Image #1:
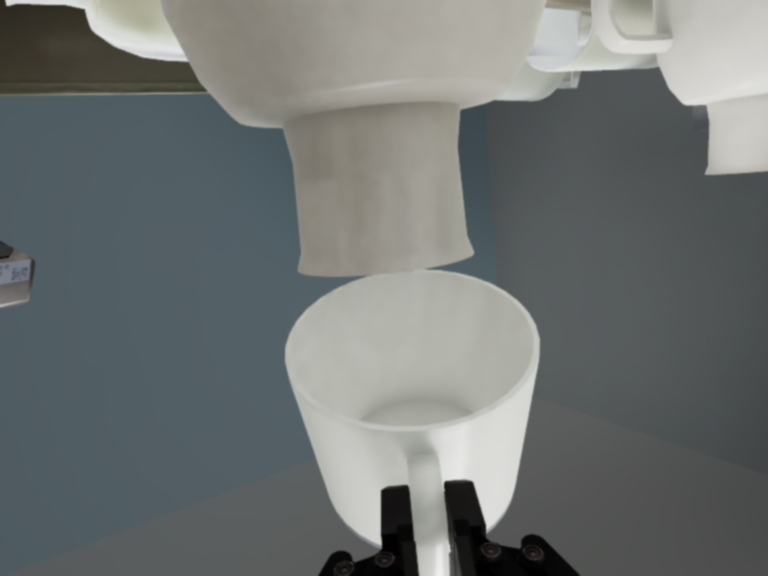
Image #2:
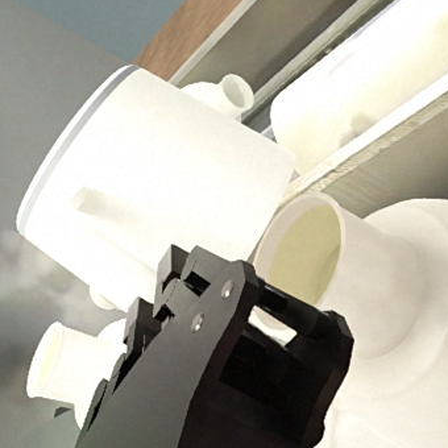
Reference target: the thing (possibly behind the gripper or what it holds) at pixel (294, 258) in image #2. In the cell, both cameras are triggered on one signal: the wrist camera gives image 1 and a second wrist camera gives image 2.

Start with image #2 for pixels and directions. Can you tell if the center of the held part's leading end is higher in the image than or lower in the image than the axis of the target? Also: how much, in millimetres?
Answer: 6 mm lower

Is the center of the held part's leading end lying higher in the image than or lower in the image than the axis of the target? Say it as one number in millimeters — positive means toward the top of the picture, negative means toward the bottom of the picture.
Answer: -6

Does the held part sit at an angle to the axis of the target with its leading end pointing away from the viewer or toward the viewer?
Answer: Toward

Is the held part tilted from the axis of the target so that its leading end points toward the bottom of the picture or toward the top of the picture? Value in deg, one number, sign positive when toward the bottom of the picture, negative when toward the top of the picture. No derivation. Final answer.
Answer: 9

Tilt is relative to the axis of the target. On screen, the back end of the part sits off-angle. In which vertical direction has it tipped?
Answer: Up

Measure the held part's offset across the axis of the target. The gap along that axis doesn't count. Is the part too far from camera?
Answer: Yes

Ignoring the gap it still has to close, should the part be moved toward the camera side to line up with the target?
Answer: Yes
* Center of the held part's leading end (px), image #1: (410, 335)
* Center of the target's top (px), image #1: (385, 259)
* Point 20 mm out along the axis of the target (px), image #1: (391, 314)
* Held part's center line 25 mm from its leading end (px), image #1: (413, 386)
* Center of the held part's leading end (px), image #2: (233, 246)
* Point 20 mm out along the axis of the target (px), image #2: (257, 242)
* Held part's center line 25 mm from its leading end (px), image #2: (182, 213)
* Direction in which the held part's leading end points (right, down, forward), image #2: [0.83, 0.55, 0.07]
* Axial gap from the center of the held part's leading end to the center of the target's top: 29 mm
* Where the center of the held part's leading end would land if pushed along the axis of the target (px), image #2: (286, 268)
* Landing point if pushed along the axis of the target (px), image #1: (402, 258)

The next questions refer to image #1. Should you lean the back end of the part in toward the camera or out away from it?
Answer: toward

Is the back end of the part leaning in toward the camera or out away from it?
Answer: away
